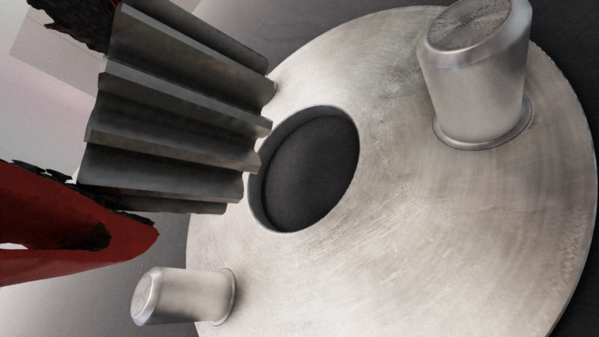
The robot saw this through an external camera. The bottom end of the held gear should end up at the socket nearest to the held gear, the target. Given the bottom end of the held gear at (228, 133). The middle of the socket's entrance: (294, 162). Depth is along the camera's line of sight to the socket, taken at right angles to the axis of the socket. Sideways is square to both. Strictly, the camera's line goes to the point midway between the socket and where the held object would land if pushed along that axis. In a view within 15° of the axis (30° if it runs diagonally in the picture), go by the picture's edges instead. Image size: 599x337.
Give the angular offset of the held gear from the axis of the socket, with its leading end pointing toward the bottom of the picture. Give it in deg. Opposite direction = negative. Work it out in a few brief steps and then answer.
Leading end at (228, 133)
20 mm back along its center line: (137, 106)
If it were straight, that would be at (147, 83)
The difference has a component of 25.2 px toward the bottom of the picture
At about 4.87 px/mm, that's 25.2 / 4.87 = 5.2 mm
Its back end leans asin(5.2 / 20) = 15° that way, so its leading end points toward the top of the picture
Answer: -15
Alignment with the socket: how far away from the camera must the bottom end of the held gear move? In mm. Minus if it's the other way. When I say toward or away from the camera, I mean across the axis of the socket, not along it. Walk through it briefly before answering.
Leading end at (228, 133), socket at (294, 162)
Gap along the axis ≈ 29.3 mm
Pushed straight in, it lands at (296, 175)
Its miss has a component of 8.9 px nearer to the camera
Scale that way ≈ 1.87 px/mm
Offset = 8.9 / 1.87 = 4.8 mm
Answer: 4.8
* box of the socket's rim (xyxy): [248, 104, 359, 232]
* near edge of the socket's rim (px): (344, 193)
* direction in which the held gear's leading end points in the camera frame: [0.74, 0.18, 0.64]
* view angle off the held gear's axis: 69 degrees
